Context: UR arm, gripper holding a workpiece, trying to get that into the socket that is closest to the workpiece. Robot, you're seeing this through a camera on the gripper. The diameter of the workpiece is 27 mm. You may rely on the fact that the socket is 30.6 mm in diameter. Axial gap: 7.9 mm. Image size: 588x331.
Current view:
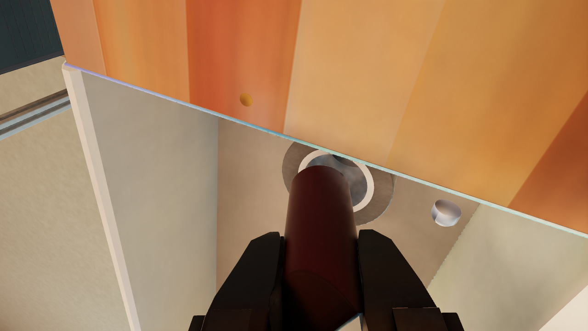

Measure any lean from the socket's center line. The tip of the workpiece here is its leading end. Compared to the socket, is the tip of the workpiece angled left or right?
Left.

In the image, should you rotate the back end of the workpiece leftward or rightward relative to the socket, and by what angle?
Leftward, 15°

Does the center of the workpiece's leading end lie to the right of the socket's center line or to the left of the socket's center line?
Left

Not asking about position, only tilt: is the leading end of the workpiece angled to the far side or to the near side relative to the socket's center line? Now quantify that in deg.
Far side, 12°

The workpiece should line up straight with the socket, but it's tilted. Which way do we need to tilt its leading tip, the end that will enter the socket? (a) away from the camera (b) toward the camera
b

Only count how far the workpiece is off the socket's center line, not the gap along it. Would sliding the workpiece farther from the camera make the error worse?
Yes

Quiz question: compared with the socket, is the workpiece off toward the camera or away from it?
Away from it

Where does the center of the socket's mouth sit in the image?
[334, 182]

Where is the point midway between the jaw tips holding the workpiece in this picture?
[320, 246]

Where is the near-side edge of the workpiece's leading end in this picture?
[330, 165]

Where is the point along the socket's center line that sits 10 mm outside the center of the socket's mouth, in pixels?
[328, 195]

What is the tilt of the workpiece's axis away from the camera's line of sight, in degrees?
31°

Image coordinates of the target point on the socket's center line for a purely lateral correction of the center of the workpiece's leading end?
[329, 192]

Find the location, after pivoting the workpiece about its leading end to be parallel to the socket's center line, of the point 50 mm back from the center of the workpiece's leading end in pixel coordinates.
[275, 274]

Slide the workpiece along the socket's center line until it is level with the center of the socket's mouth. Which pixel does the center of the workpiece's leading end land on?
[324, 181]
